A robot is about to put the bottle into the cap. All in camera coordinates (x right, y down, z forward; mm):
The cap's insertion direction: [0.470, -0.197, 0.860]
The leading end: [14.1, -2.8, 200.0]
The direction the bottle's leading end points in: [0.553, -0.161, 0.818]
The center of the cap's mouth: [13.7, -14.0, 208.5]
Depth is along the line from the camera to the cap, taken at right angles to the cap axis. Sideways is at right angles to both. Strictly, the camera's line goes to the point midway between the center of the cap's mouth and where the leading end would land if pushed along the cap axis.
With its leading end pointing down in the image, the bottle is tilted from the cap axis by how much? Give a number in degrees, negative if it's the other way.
4
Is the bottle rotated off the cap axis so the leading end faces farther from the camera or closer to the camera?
Closer
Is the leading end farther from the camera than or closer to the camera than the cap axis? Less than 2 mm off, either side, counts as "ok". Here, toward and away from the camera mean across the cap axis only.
ok
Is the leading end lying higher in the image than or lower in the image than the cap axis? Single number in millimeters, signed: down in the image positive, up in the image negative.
10.4
